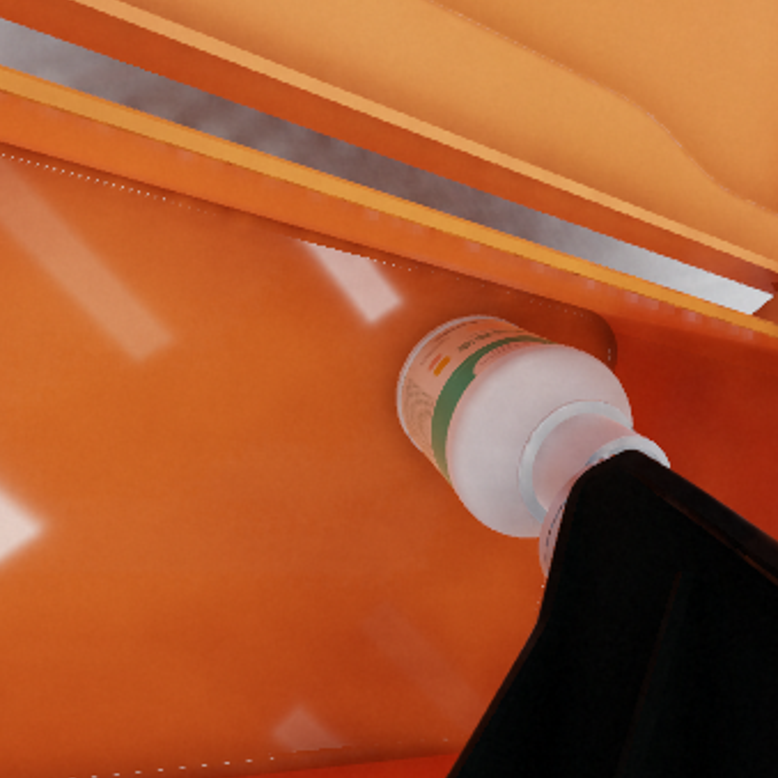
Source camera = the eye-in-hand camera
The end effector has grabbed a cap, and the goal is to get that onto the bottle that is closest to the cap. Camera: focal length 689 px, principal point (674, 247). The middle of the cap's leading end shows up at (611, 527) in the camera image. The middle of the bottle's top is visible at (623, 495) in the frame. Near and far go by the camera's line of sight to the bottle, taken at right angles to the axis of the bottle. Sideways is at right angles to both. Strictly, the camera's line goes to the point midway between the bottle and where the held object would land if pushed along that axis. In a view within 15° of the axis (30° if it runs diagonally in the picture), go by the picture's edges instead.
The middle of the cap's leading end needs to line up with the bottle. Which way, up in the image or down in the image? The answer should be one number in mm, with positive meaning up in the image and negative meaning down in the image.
5.9

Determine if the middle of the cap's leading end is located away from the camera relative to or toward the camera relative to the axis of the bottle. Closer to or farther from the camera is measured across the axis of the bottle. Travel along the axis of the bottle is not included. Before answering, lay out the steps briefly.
Leading end at (611, 527), bottle at (623, 495)
Gap along the axis ≈ 5.3 mm
Pushed straight on, it lands at (598, 516)
Its miss has a component of 8.9 px toward the camera
Scale that way ≈ 4.24 px/mm
Offset = 8.9 / 4.24 = 2.1 mm
Answer: Toward

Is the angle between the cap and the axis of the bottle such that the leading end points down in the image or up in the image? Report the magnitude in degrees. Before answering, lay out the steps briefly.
Leading end at (611, 527)
10 mm back along its center line: (636, 554)
If it were straight, that would be at (639, 549)
The difference has a component of 5.0 px down in the image
At about 6.26 px/mm, that's 5.0 / 6.26 = 0.8 mm
Its back end leans asin(0.8 / 10) = 5° that way, so its leading end points up in the image
Answer: Up, 5°
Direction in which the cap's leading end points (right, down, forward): [-0.51, -0.12, 0.85]
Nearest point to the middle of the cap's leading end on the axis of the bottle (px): (637, 505)
